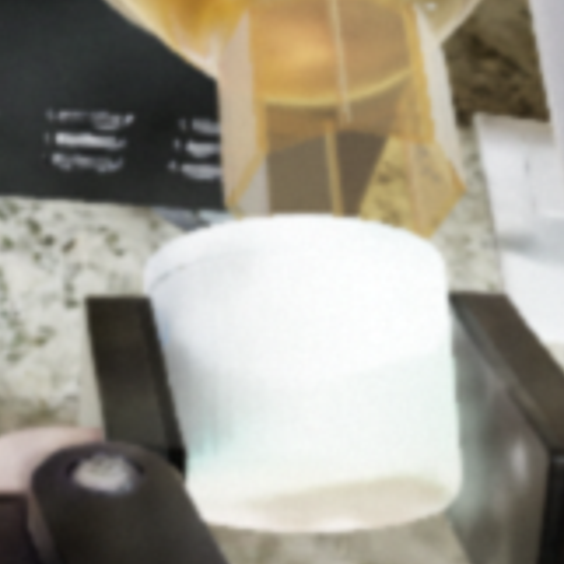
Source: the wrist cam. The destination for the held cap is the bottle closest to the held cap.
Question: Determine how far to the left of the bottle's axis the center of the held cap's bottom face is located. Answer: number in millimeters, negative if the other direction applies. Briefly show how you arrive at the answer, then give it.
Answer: Leading end at (291, 272), bottle at (344, 198)
Gap along the axis ≈ 12.4 mm
Pushed straight on, it lands at (282, 182)
Its miss has a component of 59.2 px to the left
Scale that way ≈ 9.04 px/mm
Offset = 59.2 / 9.04 = 6.5 mm
Final answer: 6.5
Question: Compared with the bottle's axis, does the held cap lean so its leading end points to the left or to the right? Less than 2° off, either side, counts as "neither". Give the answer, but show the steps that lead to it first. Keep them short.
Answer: Leading end at (291, 272)
20 mm back along its center line: (295, 454)
If it were straight, that would be at (306, 437)
The difference has a component of 13.0 px to the left
At about 10.1 px/mm, that's 13.0 / 10.1 = 1.3 mm
Its tail end leans asin(1.3 / 20) = 4° that way, so its leading end points to the right
Final answer: right
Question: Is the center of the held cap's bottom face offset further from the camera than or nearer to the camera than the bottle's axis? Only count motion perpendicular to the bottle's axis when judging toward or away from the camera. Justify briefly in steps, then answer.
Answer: Leading end at (291, 272), bottle at (344, 198)
Gap along the axis ≈ 12.4 mm
Pushed straight on, it lands at (282, 182)
Its miss has a component of 21.8 px nearer to the camera
Scale that way ≈ 5.47 px/mm
Offset = 21.8 / 5.47 = 4.0 mm
Final answer: nearer
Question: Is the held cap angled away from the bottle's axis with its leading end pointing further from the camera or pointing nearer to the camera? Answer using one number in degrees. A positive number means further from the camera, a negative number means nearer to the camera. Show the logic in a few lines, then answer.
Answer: If it were straight, the held cap would be seen about 55° from end-on
It's seen about 68° from end-on
Its tail end leans 68 - 55 = 13° further from the camera, so its leading end points nearer to the camera
Final answer: -13
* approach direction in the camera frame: [0.04, -0.79, 0.62]
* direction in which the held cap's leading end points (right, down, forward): [0.05, -0.91, 0.42]
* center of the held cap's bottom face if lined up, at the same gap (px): (355, 288)
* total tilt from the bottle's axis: 13°
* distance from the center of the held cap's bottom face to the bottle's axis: 7.7 mm
